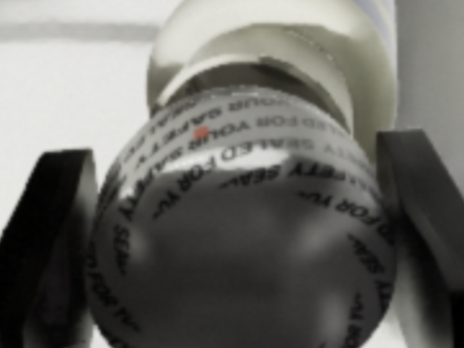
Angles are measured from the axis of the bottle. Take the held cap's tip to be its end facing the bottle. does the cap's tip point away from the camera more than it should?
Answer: no
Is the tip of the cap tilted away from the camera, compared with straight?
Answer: No
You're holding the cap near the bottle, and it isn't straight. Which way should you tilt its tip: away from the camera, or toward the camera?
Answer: away
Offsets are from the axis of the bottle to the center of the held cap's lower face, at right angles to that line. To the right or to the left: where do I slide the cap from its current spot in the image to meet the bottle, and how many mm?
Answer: To the left, 0.9 mm
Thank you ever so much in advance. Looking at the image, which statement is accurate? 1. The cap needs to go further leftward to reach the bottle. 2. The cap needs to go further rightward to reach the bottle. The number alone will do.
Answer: 1
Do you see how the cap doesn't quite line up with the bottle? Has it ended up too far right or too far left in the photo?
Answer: It's ended up too far right.
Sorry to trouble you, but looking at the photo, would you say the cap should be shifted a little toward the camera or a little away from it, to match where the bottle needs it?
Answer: toward
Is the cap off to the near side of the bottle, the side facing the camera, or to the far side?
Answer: far
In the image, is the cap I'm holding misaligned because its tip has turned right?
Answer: No
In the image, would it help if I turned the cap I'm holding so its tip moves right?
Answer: Yes
